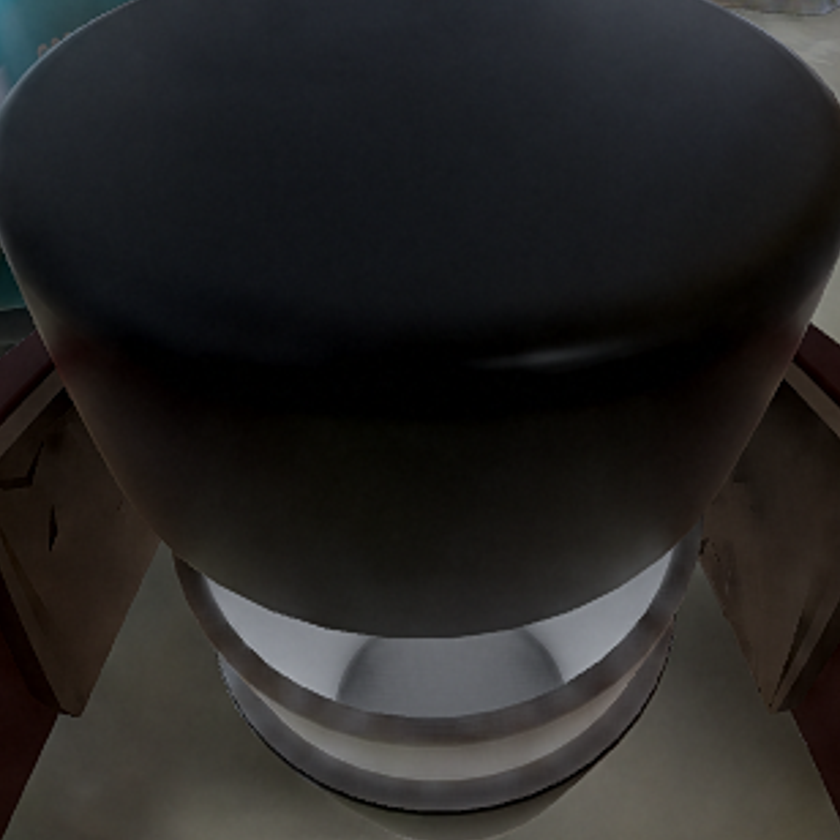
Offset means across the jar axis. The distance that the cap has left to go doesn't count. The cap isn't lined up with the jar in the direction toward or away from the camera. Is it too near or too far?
Too far
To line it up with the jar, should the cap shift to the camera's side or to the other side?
the camera's side
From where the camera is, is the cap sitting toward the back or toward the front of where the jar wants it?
back
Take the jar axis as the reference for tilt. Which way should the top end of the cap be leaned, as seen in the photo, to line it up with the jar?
Left
